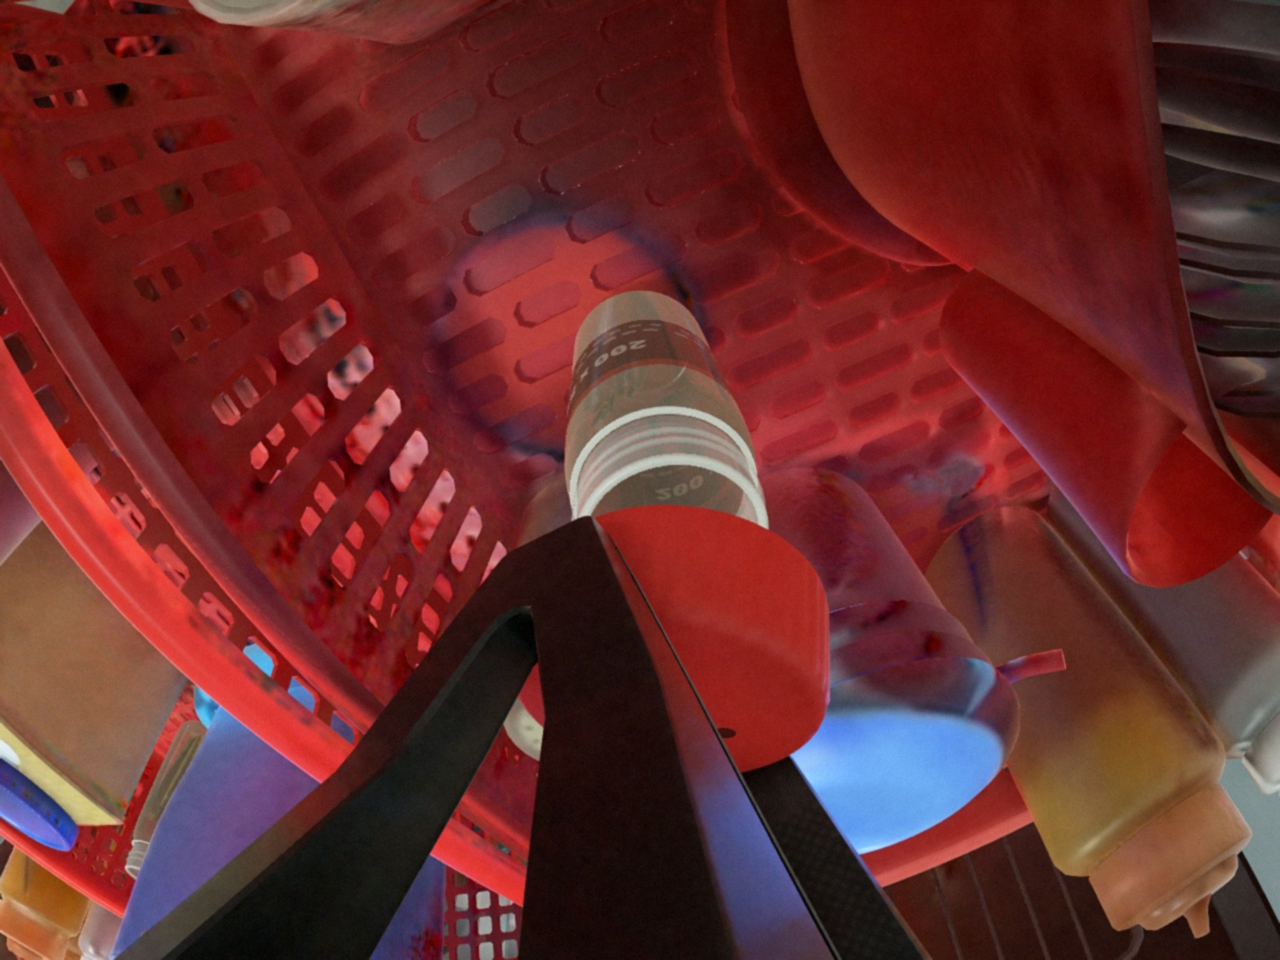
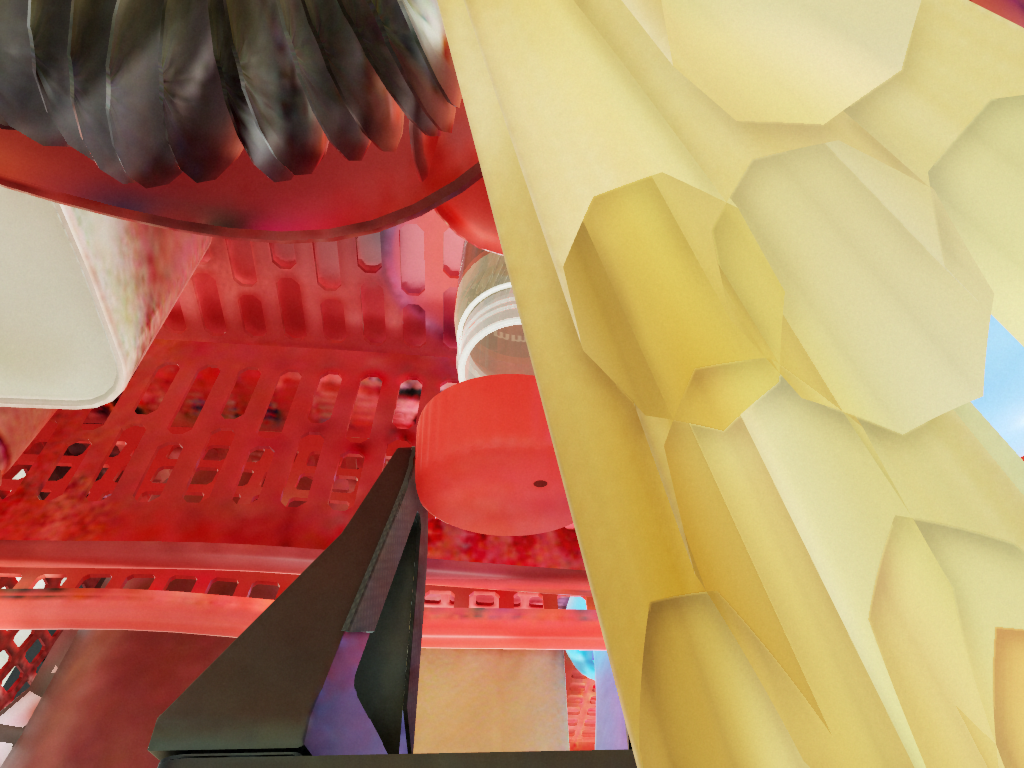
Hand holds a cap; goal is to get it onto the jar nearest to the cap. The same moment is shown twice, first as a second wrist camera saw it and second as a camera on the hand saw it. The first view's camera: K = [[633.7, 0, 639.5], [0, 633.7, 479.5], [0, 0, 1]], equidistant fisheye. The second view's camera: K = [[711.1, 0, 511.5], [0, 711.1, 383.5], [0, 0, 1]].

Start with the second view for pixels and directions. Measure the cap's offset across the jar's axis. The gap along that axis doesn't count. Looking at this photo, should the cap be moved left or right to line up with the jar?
It should be moved right.

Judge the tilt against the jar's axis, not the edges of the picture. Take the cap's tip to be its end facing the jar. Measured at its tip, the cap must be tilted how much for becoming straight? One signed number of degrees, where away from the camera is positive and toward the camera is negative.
+14°

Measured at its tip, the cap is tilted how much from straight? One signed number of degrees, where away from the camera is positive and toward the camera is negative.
-14°
